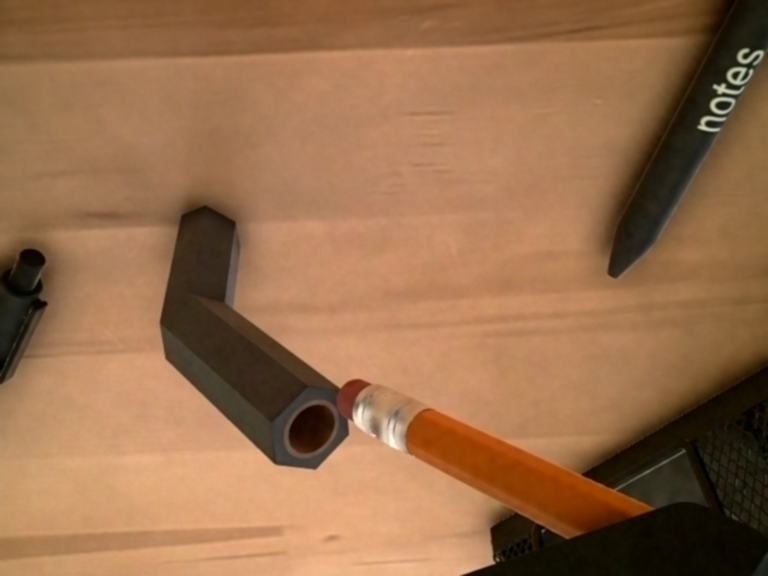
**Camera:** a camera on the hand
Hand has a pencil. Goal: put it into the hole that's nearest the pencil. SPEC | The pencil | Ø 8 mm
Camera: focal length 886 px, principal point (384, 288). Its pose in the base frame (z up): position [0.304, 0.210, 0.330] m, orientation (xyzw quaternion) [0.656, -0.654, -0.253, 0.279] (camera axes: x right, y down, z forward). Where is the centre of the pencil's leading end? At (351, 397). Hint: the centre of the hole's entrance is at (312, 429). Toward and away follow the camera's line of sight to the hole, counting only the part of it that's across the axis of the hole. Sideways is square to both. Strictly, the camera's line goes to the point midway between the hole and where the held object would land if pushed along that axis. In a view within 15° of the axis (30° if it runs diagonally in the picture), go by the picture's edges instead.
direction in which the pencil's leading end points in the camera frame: [-0.62, -0.20, 0.76]
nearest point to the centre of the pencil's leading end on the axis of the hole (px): (333, 447)
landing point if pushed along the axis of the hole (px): (328, 380)
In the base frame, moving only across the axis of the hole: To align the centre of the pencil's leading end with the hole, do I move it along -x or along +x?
-x
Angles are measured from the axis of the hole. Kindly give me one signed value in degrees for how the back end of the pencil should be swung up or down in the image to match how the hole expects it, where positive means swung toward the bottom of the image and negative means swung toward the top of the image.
+6.8°
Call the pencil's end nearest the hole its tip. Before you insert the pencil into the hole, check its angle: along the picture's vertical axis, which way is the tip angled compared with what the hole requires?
Down
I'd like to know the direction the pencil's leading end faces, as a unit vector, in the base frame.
[-0.40, 0.59, -0.70]
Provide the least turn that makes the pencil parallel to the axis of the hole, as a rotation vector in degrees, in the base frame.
[-5, -5, -2]
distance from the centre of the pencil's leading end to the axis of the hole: 9.0 mm
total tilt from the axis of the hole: 7.1°
